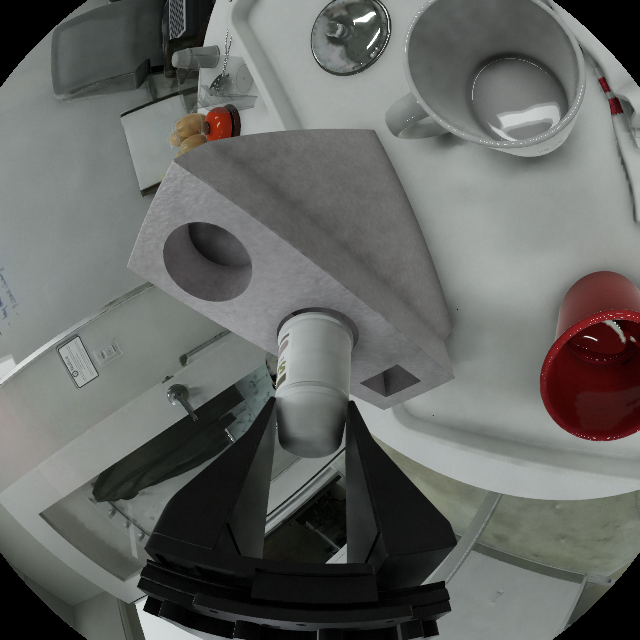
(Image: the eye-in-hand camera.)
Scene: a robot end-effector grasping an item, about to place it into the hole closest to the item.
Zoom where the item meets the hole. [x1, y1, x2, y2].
[180, 280, 400, 500]
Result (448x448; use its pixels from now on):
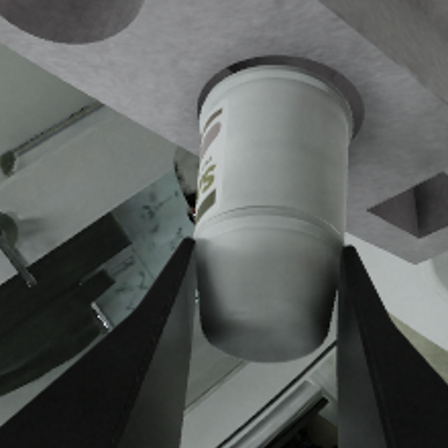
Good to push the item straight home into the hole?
No. Swing the item's back end 7.2° to the far side, pivoting on its leading end. Then guide it straight in.
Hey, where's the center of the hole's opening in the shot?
(280, 116)
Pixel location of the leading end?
(276, 124)
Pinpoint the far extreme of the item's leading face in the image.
(274, 175)
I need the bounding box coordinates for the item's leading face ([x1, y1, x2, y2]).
[201, 63, 352, 175]
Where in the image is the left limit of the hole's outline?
(197, 112)
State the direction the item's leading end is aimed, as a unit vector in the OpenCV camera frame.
[0.02, -0.63, 0.78]
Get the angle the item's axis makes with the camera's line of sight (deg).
43.4°
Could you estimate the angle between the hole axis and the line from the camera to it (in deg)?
49.7°
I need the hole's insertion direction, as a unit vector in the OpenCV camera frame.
[0.03, -0.72, 0.69]
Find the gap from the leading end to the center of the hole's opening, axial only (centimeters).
0.33 cm
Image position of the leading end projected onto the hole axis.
(280, 124)
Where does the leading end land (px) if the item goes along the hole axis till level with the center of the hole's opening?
(276, 116)
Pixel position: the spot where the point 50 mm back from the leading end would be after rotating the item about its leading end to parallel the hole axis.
(269, 279)
